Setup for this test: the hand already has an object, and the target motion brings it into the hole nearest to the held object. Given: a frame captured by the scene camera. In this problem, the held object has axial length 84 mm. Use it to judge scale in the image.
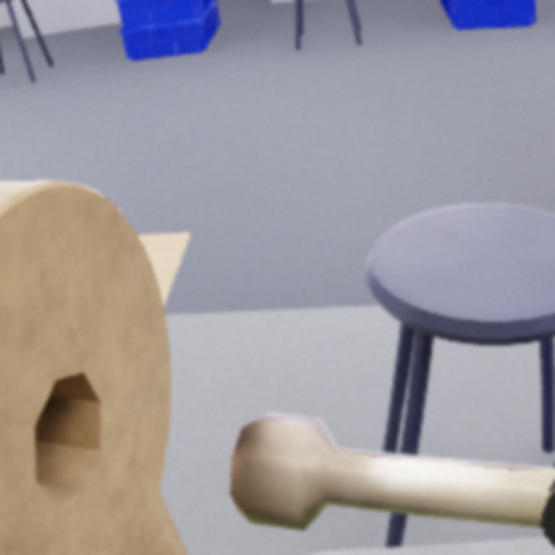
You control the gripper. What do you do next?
It's lined up and straight, so guide it straight in.
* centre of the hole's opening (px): (69, 438)
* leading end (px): (245, 465)
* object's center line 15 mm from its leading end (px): (393, 482)
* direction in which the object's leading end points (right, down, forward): [-0.87, -0.05, 0.48]
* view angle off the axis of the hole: 61 deg
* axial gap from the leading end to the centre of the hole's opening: 20 mm
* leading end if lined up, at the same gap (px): (245, 463)
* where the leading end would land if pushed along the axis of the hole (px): (70, 441)
